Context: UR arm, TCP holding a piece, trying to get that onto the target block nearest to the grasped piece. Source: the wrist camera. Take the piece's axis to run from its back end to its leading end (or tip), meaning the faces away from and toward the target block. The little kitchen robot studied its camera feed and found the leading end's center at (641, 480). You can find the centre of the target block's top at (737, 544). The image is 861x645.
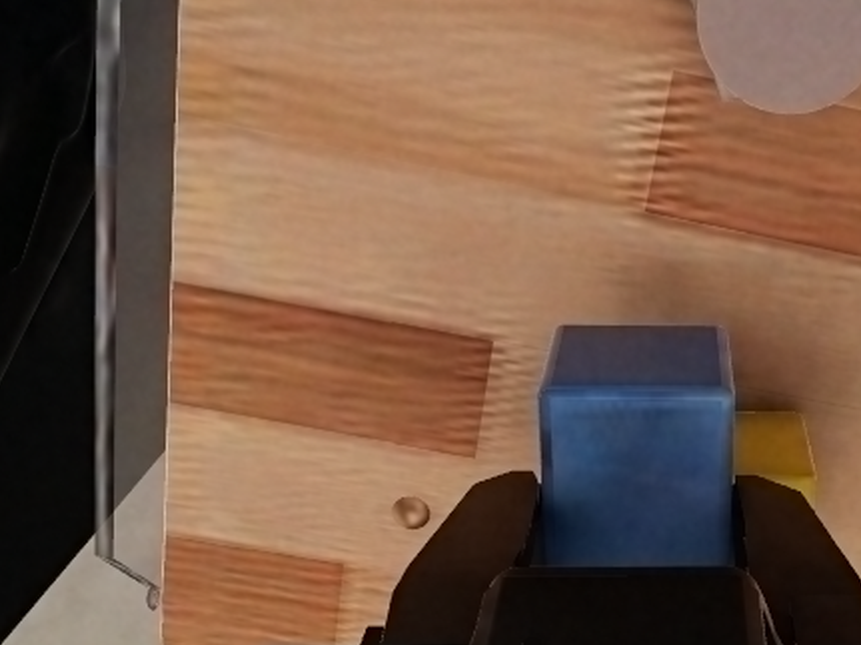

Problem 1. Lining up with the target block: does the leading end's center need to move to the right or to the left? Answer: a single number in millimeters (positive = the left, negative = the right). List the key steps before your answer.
Leading end at (641, 480), target block at (737, 544)
Gap along the axis ≈ 12.1 mm
Pushed straight on, it lands at (643, 449)
Its miss has a component of 93.2 px to the left
Scale that way ≈ 5.21 px/mm
Offset = 93.2 / 5.21 = 17.9 mm
Answer: -17.9
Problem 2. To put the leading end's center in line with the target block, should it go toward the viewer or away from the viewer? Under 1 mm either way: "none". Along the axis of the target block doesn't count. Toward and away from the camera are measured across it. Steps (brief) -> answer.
Leading end at (641, 480), target block at (737, 544)
Gap along the axis ≈ 12.1 mm
Pushed straight on, it lands at (643, 449)
Its miss has a component of 96.0 px toward the viewer
Scale that way ≈ 4.54 px/mm
Offset = 96.0 / 4.54 = 21.1 mm
Answer: Away
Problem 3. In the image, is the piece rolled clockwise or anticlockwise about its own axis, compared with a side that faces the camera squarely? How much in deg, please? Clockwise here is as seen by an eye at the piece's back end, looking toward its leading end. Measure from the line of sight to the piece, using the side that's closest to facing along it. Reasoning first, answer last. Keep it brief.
Across its leading end, its midline runs from (559, 480) to (723, 480)
Square to the camera, that would run from (559, 477) to (722, 484)
So it's rolled about 3° anticlockwise
Answer: 3 degrees anticlockwise
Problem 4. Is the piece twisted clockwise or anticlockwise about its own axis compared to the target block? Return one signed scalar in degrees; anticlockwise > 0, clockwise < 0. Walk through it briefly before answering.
Across its leading end, its midline runs from (559, 480) to (723, 480)
Matched to the target block, that would run from (559, 480) to (723, 481)
So it's rolled about 0°
Answer: 0
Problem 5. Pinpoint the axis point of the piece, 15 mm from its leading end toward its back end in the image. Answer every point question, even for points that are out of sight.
(639, 523)
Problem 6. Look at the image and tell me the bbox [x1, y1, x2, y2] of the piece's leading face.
[553, 321, 727, 621]
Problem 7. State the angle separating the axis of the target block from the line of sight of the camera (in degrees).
32
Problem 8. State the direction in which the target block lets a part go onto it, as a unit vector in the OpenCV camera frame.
[-0.02, -0.43, 0.90]
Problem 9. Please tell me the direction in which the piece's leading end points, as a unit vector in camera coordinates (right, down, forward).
[-0.03, -0.42, 0.91]
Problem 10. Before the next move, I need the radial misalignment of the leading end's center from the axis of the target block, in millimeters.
27.7
